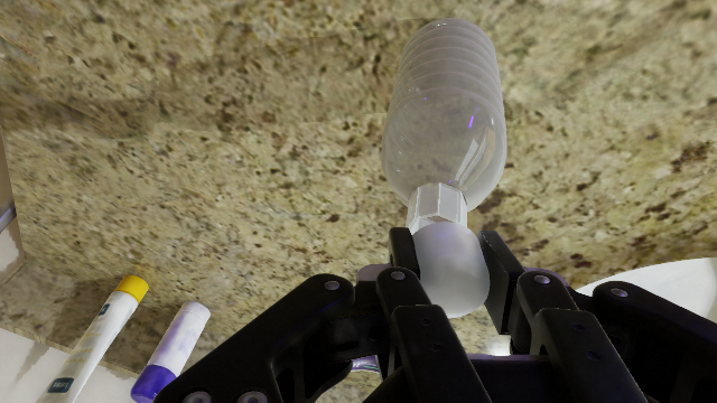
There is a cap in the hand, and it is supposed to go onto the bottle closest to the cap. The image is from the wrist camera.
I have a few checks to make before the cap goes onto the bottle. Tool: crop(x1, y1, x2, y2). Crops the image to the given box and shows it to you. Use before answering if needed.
crop(380, 180, 520, 320)
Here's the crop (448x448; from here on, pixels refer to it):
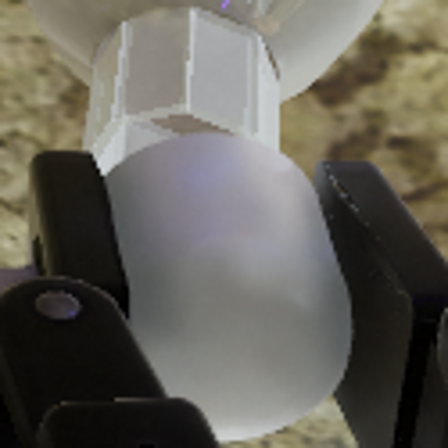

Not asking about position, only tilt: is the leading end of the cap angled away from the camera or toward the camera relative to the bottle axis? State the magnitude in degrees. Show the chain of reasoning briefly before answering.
If it were straight, the cap would be seen about 47° from end-on
It's seen about 39° from end-on
Its rear end leans 47 - 39 = 8° toward the camera, so its leading end points away from the camera
=> Away, 8 degrees

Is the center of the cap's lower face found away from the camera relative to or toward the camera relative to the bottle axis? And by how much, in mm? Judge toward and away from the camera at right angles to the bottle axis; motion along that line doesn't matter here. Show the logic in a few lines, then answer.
Leading end at (198, 231), bottle at (178, 177)
Gap along the axis ≈ 4.8 mm
Pushed straight on, it lands at (200, 202)
Its miss has a component of 23.5 px away from the camera
Scale that way ≈ 5.94 px/mm
Offset = 23.5 / 5.94 = 4.0 mm
=> Away, 4.0 mm
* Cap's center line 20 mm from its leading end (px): (226, 348)
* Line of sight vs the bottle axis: 44 degrees
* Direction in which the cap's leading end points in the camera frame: [0.01, -0.52, 0.85]
